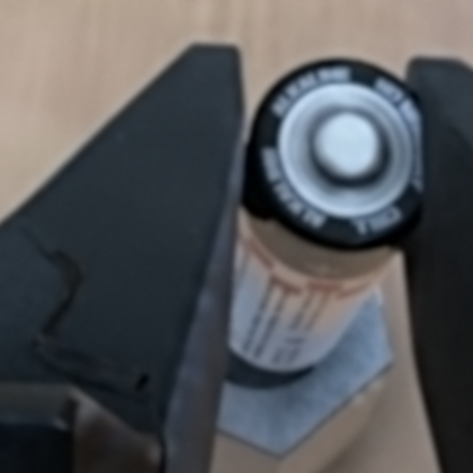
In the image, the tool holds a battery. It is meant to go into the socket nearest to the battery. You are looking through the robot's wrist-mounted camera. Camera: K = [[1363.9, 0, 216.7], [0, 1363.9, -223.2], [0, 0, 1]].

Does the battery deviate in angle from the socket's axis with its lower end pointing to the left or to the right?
left
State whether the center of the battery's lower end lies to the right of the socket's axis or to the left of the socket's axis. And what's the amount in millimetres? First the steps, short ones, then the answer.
Lower end at [280, 296], socket at [258, 304]
Gap along the axis ≈ 5.0 mm
Pushed straight in, it lands at [277, 311]
Its miss has a component of 19.6 px to the right
Scale that way ≈ 9.59 px/mm
Offset = 19.6 / 9.59 = 2.0 mm
Final answer: right, 2.0 mm
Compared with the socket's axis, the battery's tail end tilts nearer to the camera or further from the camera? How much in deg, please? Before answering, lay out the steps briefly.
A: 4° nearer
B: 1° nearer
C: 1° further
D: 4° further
Lower end at [280, 296]
50 mm back along its center line: [348, 143]
If it were straight, that would be at [322, 85]
The difference has a component of 50.4 px nearer to the camera
At about 12.98 px/mm, that's 50.4 / 12.98 = 3.9 mm
Its tail end leans asin(3.9 / 50) = 4° that way, so its lower end points further from the camera
Final answer: A
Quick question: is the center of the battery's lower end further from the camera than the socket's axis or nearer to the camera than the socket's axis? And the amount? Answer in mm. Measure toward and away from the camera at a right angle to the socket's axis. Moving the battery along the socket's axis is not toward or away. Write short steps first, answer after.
Lower end at [280, 296], socket at [258, 304]
Gap along the axis ≈ 5.0 mm
Pushed straight in, it lands at [277, 311]
Its miss has a component of 2.6 px nearer to the camera
Scale that way ≈ 9.75 px/mm
Offset = 2.6 / 9.75 = 0.3 mm
Final answer: nearer, 0.3 mm
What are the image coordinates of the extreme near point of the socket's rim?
[243, 388]
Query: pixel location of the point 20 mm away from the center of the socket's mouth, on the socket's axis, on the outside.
[269, 239]
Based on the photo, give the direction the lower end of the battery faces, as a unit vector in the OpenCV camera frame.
[-0.06, 0.54, 0.84]
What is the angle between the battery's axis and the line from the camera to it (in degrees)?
13°
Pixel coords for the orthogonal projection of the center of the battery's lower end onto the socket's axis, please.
[261, 289]
